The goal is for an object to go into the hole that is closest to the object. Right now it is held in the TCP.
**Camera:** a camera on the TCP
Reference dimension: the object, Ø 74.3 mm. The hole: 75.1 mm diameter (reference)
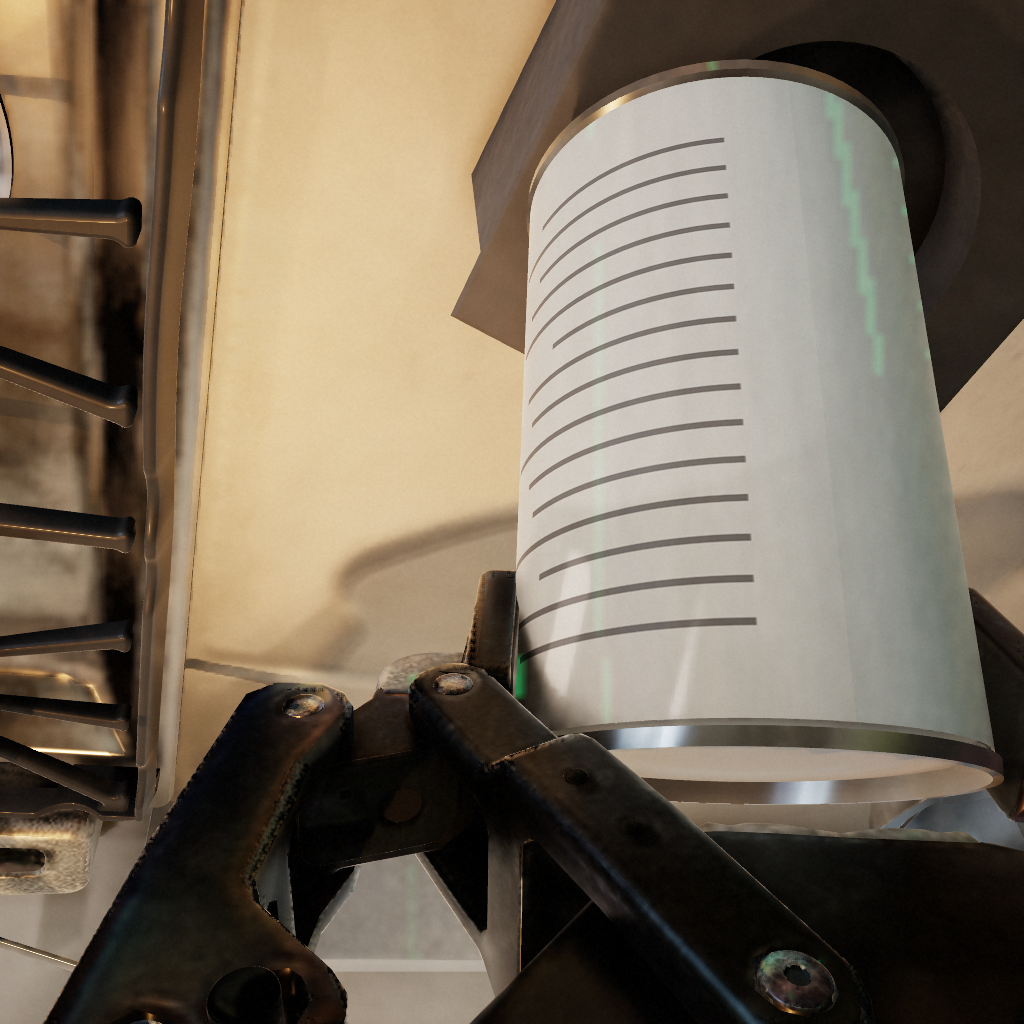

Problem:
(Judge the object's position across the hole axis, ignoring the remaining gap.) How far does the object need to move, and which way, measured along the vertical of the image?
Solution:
8.0 mm toward the bottom
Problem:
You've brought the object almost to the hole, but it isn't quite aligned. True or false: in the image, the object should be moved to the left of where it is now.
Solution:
False
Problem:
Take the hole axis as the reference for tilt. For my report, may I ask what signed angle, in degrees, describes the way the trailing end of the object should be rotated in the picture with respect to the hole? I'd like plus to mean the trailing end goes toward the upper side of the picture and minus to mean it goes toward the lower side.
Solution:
+34.7°
